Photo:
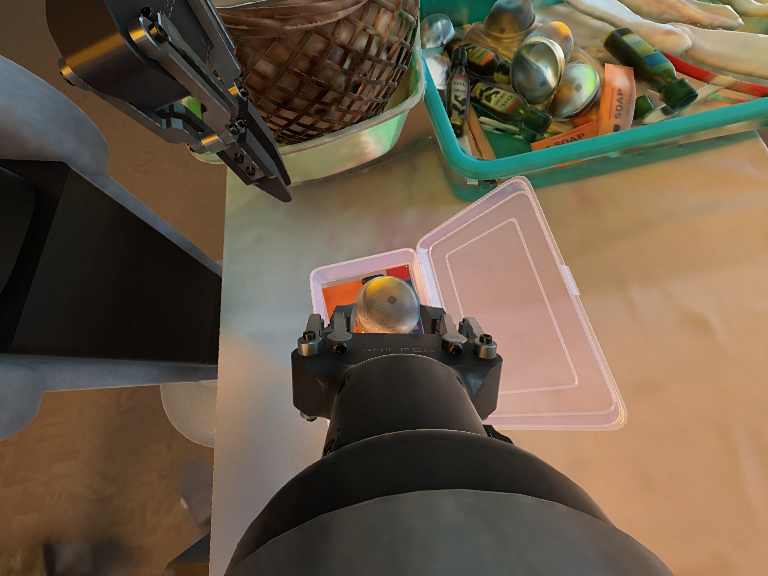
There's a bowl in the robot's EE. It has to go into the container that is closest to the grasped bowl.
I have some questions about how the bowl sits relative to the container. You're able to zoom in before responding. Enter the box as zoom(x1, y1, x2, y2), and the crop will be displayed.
zoom(230, 130, 640, 540)
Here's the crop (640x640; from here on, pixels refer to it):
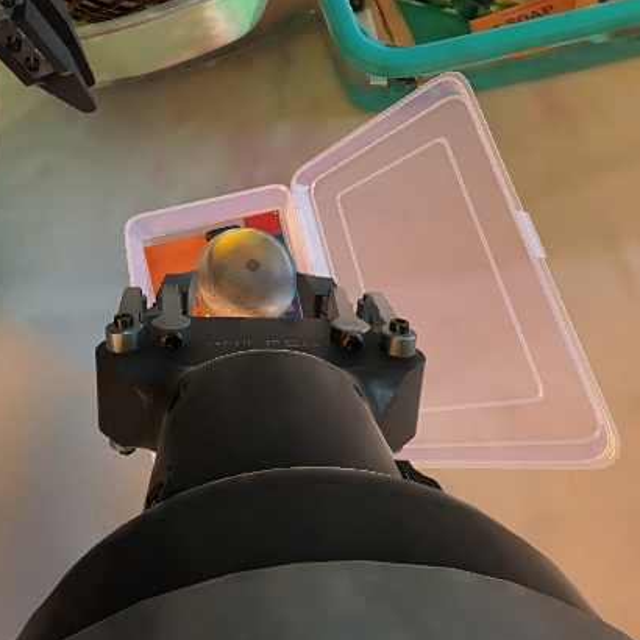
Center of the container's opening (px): (228, 326)
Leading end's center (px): (245, 276)
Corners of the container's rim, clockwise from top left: (125, 219), (286, 183), (355, 456), (160, 495)
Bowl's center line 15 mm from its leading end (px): (247, 267)
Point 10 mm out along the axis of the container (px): (226, 324)
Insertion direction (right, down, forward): [0.09, 0.28, 0.96]
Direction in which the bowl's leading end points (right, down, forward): [-0.04, 0.34, 0.94]
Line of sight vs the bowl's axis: 16°
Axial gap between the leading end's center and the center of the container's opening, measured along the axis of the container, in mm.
Can't tell exactly when looking along the axis: probably 1 to 27 mm. A side view would settle it.
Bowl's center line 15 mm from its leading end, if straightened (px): (243, 269)
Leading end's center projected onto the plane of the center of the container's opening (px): (247, 281)
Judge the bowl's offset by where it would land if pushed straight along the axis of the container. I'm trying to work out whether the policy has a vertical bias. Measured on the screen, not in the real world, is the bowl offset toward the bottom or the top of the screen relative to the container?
Top
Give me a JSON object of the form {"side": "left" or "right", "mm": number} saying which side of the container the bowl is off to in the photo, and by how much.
{"side": "right", "mm": 10.8}
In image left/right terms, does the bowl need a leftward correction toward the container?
Yes
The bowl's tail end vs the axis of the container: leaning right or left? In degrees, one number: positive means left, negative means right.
-8
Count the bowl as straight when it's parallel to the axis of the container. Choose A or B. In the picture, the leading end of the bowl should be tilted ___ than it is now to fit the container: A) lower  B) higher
B
